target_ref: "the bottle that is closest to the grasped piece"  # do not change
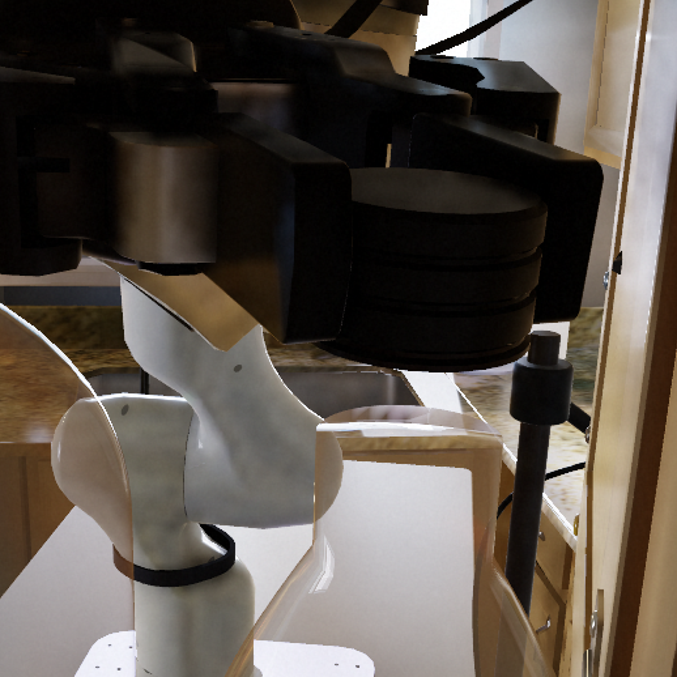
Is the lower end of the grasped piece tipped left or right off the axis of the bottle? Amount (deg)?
left, 1.7°

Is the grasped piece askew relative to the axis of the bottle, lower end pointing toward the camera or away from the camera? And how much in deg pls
away, 3.2°

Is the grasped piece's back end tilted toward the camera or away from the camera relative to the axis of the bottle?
toward
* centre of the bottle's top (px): [409, 434]
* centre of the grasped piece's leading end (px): [414, 334]
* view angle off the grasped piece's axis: 72.3°
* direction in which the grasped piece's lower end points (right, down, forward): [-0.07, 0.92, 0.39]
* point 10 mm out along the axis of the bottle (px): [414, 362]
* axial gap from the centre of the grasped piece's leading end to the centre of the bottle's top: 13.8 mm
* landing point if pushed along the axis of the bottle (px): [408, 434]
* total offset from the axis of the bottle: 0.2 mm
